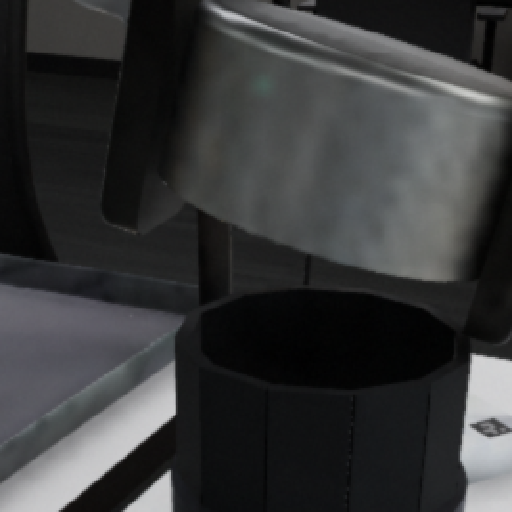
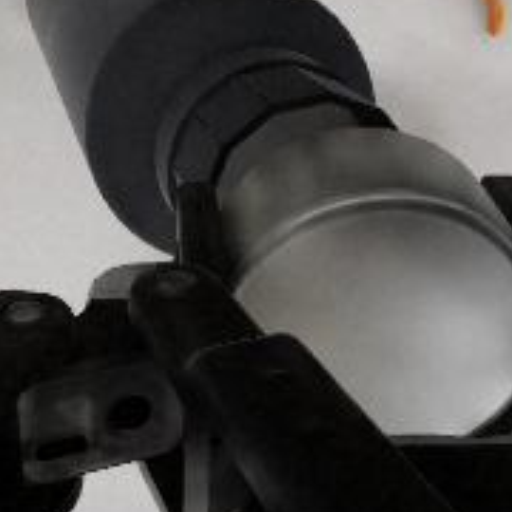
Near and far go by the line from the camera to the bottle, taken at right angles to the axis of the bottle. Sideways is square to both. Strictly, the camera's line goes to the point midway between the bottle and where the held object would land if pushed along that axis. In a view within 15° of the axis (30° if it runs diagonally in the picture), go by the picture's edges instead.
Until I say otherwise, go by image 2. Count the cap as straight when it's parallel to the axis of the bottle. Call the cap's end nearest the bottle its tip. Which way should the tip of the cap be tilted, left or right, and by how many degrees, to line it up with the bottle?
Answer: Left, 14 degrees

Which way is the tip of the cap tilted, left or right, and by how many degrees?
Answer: Right, 14 degrees

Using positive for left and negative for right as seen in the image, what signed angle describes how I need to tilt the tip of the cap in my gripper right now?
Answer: 14°

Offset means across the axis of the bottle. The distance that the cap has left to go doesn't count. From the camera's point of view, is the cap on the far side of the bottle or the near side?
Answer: The far side

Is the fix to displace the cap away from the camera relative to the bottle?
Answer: No
